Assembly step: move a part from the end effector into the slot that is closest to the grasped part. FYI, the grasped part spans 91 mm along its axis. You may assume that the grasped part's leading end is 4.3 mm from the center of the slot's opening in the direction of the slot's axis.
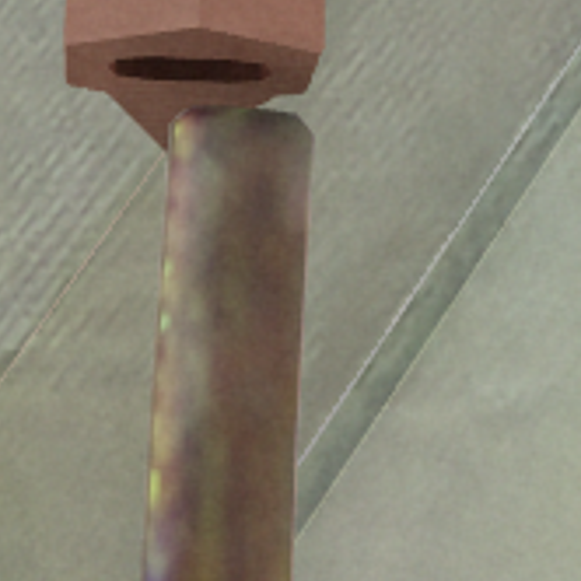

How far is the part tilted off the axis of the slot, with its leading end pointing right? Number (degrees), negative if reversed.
1
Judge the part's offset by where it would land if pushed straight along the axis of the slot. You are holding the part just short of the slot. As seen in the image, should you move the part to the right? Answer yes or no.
No
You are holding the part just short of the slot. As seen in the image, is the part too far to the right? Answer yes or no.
Yes
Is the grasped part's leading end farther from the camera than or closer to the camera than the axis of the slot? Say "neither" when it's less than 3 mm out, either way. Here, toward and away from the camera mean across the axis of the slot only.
neither
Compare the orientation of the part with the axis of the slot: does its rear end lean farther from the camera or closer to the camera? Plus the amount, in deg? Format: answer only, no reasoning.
3 degrees farther
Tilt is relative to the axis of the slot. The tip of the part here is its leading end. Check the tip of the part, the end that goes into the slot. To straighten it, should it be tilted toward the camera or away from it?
Away from it
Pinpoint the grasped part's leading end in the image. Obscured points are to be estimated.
(240, 111)
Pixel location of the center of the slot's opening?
(190, 70)
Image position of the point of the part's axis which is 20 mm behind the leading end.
(233, 333)
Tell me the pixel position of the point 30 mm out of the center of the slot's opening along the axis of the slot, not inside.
(182, 398)
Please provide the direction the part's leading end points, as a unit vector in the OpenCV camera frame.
[0.04, -0.98, 0.20]
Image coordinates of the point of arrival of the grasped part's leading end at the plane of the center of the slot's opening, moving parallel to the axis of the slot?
(241, 65)
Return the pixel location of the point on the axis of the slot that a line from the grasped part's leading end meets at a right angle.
(189, 115)
